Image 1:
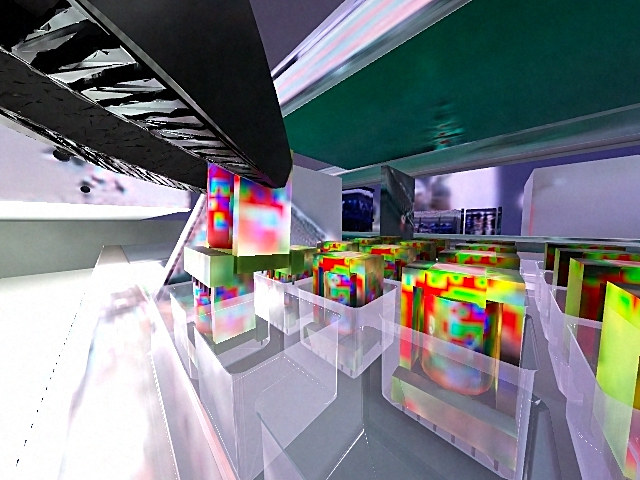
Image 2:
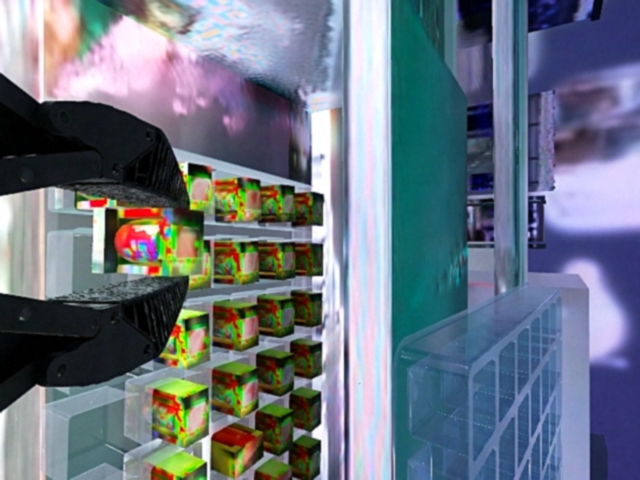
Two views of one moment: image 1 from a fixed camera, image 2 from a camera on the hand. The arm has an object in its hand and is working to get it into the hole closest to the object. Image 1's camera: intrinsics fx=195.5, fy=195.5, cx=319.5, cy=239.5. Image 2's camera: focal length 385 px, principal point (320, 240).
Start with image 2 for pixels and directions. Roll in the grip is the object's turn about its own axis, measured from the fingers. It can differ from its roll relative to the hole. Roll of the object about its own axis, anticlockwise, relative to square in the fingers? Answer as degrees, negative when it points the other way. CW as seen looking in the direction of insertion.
-1
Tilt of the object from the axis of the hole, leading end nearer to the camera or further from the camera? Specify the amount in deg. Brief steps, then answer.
If it were straight, the object would be seen about 31° from end-on
It's seen about 35° from end-on
Its rear end leans 35 - 31 = 4° further from the camera, so its leading end points nearer to the camera
Answer: 4° nearer
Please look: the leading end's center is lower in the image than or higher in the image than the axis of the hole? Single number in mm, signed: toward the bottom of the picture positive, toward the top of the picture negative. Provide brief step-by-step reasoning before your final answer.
Leading end at (118, 241), hole at (111, 265)
Gap along the axis ≈ 10.2 mm
Pushed straight in, it lands at (108, 241)
Its miss has a component of 23.8 px toward the top of the picture
Scale that way ≈ 1.79 px/mm
Offset = 23.8 / 1.79 = 13.3 mm
Answer: -13.3
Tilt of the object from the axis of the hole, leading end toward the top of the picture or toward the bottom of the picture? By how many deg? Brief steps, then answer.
Leading end at (118, 241)
50 mm back along its center line: (185, 242)
If it were straight, that would be at (179, 241)
The difference has a component of 0.9 px toward the bottom of the picture
At about 2.07 px/mm, that's 0.9 / 2.07 = 0.4 mm
Its rear end leans asin(0.4 / 50) = 0° that way
Answer: 0°
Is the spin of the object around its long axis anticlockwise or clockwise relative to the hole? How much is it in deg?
0°
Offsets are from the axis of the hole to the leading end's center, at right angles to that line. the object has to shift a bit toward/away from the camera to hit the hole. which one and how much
away, 2.3 mm
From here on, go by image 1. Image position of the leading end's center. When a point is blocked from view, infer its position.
(244, 283)
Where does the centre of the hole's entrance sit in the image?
(266, 316)
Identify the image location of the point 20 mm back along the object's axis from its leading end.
(245, 234)
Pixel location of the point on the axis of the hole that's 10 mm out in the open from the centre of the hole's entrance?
(265, 290)
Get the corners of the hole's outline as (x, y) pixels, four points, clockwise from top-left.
(188, 317), (281, 290), (344, 316), (232, 378)
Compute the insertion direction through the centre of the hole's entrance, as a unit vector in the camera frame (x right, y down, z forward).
[0.01, 1.00, 0.08]
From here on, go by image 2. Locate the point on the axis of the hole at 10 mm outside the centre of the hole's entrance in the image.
(121, 265)
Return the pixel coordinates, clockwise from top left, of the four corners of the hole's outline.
(73, 227), (144, 230), (142, 297), (71, 305)
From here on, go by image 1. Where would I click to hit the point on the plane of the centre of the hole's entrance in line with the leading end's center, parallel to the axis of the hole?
(245, 307)
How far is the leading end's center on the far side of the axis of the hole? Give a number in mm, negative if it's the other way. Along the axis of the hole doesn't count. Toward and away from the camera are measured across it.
11.2
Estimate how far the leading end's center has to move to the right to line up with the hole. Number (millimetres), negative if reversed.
7.6
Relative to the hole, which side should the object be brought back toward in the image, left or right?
Right
